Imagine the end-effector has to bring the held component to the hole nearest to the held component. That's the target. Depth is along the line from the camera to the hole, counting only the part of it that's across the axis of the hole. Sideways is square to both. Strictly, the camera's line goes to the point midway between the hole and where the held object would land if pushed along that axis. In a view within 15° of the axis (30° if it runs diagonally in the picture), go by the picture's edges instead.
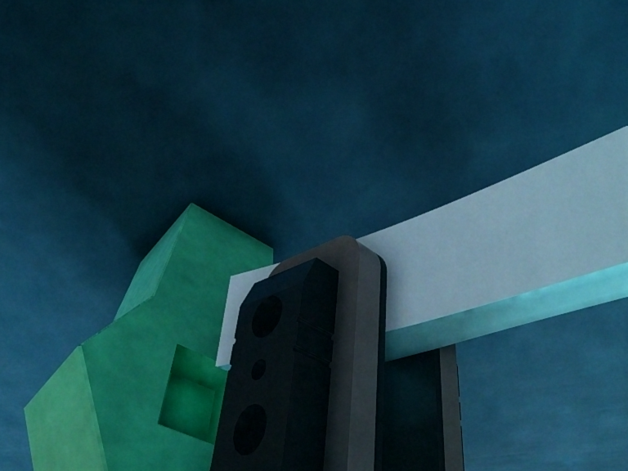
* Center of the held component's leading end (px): (254,333)
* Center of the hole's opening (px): (202,395)
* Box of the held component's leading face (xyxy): [215, 276, 288, 391]
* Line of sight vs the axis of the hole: 39°
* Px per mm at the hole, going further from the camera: 3.6
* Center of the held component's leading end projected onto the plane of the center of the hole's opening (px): (191,386)
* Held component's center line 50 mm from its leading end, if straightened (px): (439,180)
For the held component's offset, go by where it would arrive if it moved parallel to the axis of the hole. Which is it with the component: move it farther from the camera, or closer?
Move it farther from the camera, 1 mm.
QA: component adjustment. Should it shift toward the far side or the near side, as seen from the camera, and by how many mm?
Far side, 1 mm
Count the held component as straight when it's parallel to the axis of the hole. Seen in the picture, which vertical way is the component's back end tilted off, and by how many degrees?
Down, 14°
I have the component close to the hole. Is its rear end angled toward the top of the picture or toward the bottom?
Bottom
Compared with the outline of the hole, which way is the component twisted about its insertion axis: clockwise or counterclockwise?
It's twisted counterclockwise.
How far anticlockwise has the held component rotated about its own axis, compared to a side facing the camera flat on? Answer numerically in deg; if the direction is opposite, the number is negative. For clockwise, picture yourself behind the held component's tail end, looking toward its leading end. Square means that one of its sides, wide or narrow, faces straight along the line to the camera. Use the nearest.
-34
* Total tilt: 15°
